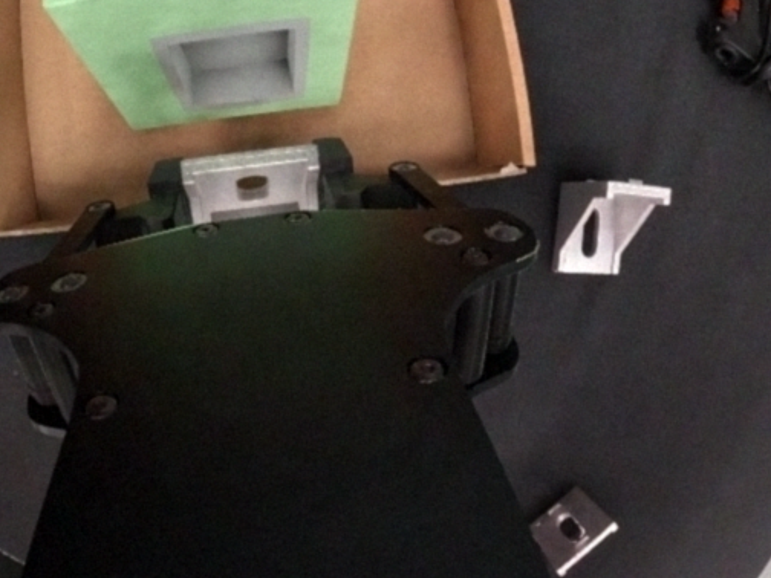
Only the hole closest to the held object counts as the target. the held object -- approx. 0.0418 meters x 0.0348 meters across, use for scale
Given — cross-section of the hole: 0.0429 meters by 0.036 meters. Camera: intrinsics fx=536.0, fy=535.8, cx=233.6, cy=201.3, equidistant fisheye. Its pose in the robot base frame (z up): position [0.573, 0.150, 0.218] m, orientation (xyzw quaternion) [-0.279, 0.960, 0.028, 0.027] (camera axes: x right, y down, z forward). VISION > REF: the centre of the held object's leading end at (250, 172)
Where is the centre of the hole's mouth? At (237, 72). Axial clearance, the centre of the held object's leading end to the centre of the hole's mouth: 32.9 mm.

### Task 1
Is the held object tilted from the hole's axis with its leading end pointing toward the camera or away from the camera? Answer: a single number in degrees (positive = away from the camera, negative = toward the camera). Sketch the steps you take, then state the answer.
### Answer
Leading end at (250, 172)
10 mm back along its center line: (254, 205)
If it were straight, that would be at (254, 205)
The difference has a component of 0.3 px toward the camera
At about 0.88 px/mm, that's 0.3 / 0.88 = 0.3 mm
Its back end leans asin(0.3 / 10) = 2° that way, so its leading end points away from the camera
Answer: 2

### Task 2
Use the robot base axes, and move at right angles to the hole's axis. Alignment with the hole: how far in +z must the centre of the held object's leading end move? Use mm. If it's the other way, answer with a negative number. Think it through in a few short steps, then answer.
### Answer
Move right ≈ -0.5 mm, along [-0.78, -0.62, -0.04]
Move away from the camera ≈ -0.4 mm, along [-0.15, 0.25, -0.96]
z: -0.5 × -0.04 + -0.4 × -0.96 = 0.4 mm
Answer: 0.4

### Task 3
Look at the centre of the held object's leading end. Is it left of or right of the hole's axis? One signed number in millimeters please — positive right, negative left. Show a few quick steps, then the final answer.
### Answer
Leading end at (250, 172), hole at (237, 72)
Gap along the axis ≈ 32.9 mm
Pushed straight in, it lands at (239, 72)
Its miss has a component of 1.7 px right
Scale that way ≈ 3.22 px/mm
Offset = 1.7 / 3.22 = 0.5 mm
Answer: 0.5

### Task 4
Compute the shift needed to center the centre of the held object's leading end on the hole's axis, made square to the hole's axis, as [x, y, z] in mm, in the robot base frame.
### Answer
[0.5, 0.2, 0.4]

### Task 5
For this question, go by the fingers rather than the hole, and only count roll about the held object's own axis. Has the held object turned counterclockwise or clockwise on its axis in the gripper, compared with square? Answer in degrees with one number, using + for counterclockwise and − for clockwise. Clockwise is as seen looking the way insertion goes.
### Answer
-1

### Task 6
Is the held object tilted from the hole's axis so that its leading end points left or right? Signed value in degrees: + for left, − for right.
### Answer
1

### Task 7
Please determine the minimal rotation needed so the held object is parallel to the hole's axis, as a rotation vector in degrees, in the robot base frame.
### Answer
[-2, -1, -1]

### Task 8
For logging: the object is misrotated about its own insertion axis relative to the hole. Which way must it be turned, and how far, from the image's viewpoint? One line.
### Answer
counterclockwise 2 degrees

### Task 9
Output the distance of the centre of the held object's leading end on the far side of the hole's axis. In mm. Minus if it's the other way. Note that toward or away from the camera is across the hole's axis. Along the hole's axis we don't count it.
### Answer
0.4

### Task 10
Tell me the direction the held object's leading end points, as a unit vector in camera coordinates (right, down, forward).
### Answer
[-0.11, -0.95, 0.30]
